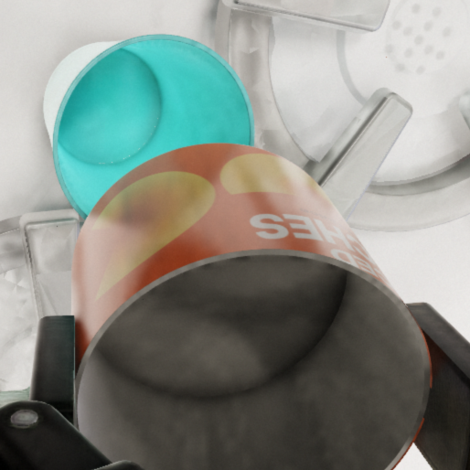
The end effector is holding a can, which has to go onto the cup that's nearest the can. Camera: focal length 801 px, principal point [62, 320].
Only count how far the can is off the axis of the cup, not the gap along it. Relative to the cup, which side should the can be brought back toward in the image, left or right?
Left
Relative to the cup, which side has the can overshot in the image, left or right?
Right
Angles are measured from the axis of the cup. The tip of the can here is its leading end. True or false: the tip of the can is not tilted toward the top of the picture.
False
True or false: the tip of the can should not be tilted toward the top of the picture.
True
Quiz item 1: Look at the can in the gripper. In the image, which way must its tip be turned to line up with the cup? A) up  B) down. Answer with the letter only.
B
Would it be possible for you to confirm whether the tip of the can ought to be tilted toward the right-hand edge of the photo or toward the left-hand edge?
It ought to be tilted toward the left-hand edge.
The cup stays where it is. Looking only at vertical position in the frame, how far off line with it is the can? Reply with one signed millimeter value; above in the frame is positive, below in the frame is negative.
-29.5 mm
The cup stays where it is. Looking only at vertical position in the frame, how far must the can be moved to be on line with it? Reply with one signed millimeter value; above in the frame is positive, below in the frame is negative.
+29.5 mm
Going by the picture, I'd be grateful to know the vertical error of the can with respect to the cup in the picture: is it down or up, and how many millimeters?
Down, 29.5 mm
